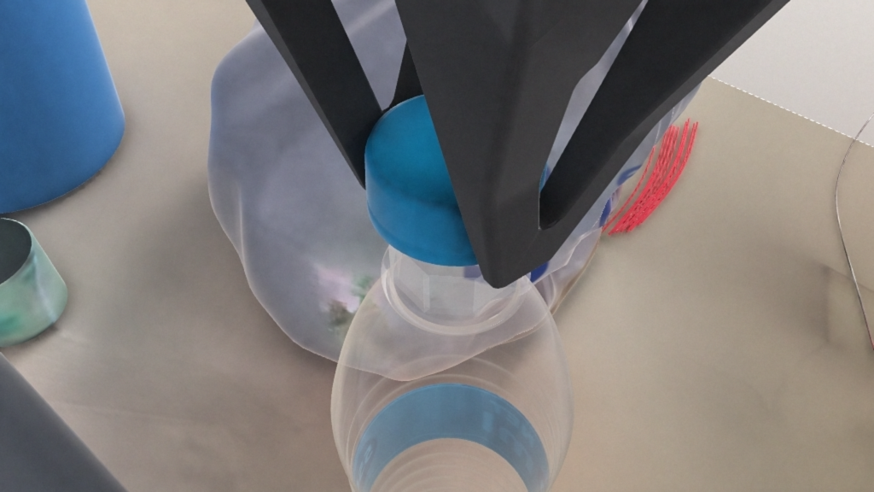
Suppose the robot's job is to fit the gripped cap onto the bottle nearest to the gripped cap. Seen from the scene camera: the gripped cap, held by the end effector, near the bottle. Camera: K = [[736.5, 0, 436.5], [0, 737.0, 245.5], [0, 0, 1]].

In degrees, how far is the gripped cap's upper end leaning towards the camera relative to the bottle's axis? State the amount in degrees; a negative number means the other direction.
-1
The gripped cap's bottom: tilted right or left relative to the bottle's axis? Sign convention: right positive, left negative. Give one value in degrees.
-2
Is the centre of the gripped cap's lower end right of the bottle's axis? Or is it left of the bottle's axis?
Left
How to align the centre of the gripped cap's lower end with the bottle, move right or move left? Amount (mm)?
Right, 0.7 mm
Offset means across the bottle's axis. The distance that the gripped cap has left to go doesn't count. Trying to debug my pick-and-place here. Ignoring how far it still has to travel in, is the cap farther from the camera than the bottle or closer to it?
Farther
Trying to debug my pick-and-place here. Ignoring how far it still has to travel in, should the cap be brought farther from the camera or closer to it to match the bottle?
Closer
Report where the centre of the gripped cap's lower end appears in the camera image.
(453, 201)
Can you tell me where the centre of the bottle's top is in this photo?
(456, 230)
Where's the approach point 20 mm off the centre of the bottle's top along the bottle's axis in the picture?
(458, 155)
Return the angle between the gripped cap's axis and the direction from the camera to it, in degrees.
44°
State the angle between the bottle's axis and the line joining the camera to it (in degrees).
41°
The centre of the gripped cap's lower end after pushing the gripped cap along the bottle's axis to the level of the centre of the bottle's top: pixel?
(452, 223)
